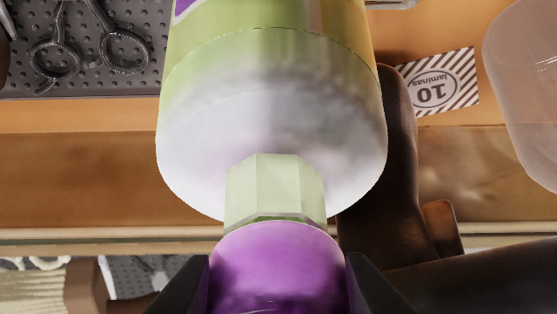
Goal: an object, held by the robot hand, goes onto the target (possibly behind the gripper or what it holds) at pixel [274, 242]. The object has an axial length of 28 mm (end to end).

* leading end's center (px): (276, 263)
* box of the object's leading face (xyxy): [208, 217, 344, 302]
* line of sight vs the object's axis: 52.2 degrees
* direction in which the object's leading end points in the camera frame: [-0.03, -0.68, 0.74]
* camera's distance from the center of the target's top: 12.7 cm
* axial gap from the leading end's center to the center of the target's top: 4 mm
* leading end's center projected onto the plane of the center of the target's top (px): (275, 246)
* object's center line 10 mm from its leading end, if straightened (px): (277, 308)

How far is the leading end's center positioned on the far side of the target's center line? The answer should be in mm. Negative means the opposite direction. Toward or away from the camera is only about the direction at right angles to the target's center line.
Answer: +2

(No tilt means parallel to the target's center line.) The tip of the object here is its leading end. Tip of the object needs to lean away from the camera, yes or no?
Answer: No

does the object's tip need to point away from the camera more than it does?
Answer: no
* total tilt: 7.1 degrees
